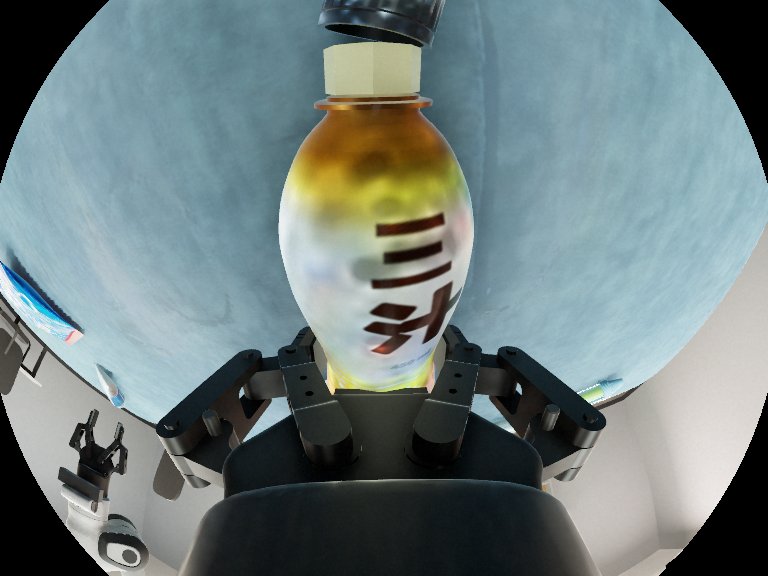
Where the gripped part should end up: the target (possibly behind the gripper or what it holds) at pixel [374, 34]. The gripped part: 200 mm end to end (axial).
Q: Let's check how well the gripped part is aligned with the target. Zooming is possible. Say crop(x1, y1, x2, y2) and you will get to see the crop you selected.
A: crop(180, 0, 520, 340)
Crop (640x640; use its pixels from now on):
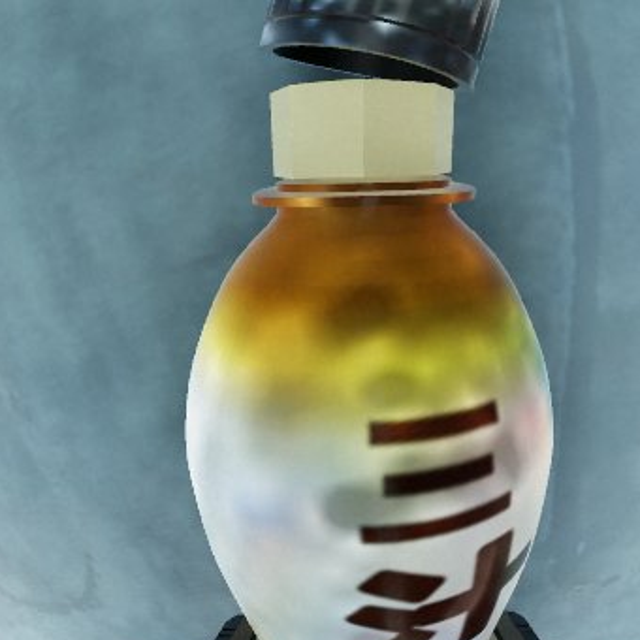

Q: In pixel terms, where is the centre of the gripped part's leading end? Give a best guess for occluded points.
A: (362, 87)

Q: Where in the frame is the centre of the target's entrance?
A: (366, 65)

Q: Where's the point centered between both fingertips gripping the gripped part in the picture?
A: (375, 631)

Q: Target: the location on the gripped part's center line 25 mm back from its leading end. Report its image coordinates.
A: (365, 246)

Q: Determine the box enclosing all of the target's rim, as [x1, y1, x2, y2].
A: [273, 45, 459, 88]

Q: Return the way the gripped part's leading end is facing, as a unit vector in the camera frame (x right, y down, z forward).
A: [0.00, -0.71, -0.70]

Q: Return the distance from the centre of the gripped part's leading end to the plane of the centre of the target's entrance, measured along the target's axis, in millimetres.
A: 4

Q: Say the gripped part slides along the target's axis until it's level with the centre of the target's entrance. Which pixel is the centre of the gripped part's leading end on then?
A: (368, 63)

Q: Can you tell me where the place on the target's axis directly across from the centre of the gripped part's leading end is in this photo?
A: (360, 88)

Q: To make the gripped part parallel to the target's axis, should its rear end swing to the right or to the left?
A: left

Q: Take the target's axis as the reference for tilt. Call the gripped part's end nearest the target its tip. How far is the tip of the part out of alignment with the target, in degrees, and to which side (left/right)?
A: 14 degrees, left
